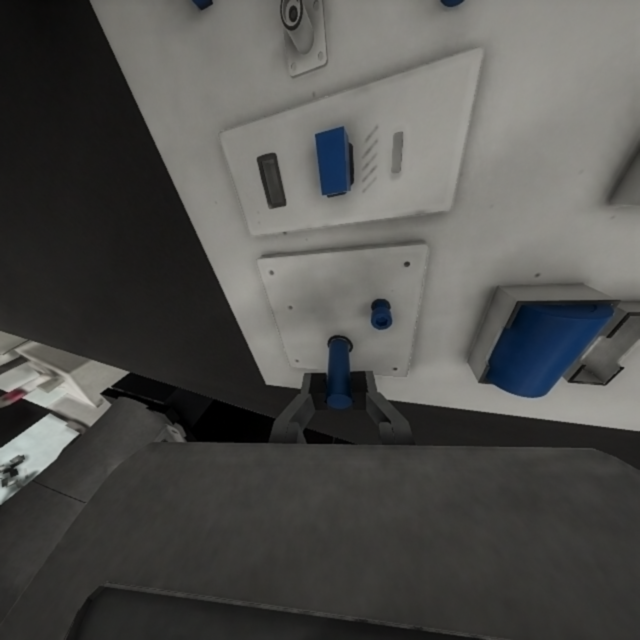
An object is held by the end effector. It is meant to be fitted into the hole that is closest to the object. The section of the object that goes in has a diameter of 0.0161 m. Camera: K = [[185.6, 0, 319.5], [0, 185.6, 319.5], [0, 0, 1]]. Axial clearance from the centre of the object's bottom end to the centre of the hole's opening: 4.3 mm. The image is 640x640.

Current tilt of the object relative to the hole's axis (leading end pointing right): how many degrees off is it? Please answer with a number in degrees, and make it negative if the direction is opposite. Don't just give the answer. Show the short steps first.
Leading end at [338, 346]
30 mm back along its center line: [339, 374]
If it were straight, that would be at [332, 374]
The difference has a component of 6.7 px right
At about 1.46 px/mm, that's 6.7 / 1.46 = 4.6 mm
Its rear end leans asin(4.6 / 30) = 9° that way, so its leading end points left
Answer: -9
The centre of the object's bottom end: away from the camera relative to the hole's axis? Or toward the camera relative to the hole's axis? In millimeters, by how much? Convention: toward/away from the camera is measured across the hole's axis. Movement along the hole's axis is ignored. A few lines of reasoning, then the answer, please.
Leading end at [338, 346], hole at [340, 345]
Gap along the axis ≈ 4.3 mm
Pushed straight in, it lands at [339, 342]
Its miss has a component of 2.7 px toward the camera
Scale that way ≈ 0.88 px/mm
Offset = 2.7 / 0.88 = 3.1 mm
Answer: toward, 3.1 mm
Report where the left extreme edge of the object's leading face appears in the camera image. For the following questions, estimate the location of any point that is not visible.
[329, 344]
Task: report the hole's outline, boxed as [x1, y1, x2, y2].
[330, 337, 350, 352]
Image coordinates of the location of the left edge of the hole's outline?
[330, 343]
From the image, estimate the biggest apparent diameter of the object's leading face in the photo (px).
19 px
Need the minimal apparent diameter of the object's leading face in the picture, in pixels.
15 px
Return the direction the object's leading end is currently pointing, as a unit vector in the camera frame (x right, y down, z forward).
[0.08, -0.55, 0.83]
